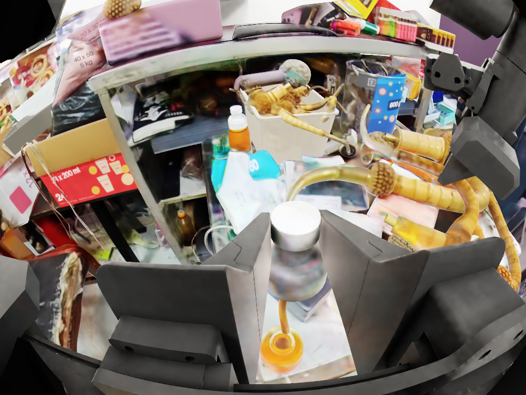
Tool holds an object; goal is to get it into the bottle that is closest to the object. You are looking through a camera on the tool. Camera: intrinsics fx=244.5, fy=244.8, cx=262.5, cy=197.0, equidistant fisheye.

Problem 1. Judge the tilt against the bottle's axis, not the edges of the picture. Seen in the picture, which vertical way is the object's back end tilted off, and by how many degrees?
Up, 8°
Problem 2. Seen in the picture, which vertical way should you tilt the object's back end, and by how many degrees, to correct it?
Down, 8°
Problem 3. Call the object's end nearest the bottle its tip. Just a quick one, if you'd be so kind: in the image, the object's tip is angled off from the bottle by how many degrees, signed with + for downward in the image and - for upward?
+8°
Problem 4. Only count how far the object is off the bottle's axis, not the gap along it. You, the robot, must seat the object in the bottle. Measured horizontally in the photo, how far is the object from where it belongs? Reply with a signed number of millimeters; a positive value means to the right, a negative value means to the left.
+2.8 mm
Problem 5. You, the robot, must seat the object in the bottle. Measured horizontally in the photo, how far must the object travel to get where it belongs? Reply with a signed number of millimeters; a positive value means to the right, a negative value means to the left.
-2.8 mm
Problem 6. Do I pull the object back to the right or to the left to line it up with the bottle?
left
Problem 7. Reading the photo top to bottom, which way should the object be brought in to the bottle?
Toward the bottom
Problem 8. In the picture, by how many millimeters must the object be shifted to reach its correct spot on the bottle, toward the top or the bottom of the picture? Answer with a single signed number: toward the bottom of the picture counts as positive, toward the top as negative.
+7.4 mm
